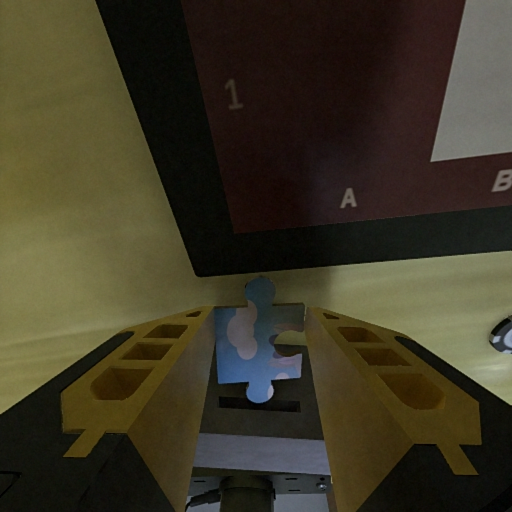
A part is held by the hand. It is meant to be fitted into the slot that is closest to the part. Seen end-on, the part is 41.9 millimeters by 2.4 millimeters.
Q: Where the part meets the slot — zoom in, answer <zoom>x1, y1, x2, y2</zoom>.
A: <zoom>160, 240, 360, 440</zoom>
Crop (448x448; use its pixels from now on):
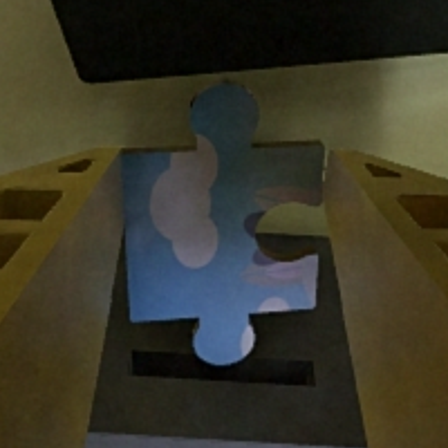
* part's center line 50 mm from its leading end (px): (223, 171)
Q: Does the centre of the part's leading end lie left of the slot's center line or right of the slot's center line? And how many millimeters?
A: right, 0.3 mm
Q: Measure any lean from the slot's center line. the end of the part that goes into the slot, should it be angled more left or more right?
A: left
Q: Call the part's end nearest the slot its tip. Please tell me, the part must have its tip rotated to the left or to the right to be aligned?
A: To the left.
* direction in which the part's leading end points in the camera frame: [0.00, 0.97, 0.26]
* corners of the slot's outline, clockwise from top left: (131, 350), (312, 361), (316, 386), (126, 375)
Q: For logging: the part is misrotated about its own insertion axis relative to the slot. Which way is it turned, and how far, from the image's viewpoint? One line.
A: counterclockwise 6 degrees
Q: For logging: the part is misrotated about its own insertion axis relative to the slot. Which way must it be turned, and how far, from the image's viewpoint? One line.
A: clockwise 6 degrees
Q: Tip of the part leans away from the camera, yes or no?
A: No
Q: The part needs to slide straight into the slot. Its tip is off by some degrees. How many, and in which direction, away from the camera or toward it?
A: 13 degrees, toward the camera.
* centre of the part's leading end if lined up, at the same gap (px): (222, 357)
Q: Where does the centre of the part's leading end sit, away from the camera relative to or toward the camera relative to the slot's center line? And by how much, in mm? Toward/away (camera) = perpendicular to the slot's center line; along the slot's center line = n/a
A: toward, 0.4 mm
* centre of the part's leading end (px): (223, 359)
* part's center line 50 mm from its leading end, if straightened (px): (238, 214)
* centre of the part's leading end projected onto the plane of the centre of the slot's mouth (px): (222, 370)
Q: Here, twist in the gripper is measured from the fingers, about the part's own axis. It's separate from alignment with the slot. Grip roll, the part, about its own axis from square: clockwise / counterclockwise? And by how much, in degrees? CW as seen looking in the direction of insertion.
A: counterclockwise, 5 deg
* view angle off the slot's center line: 25 deg
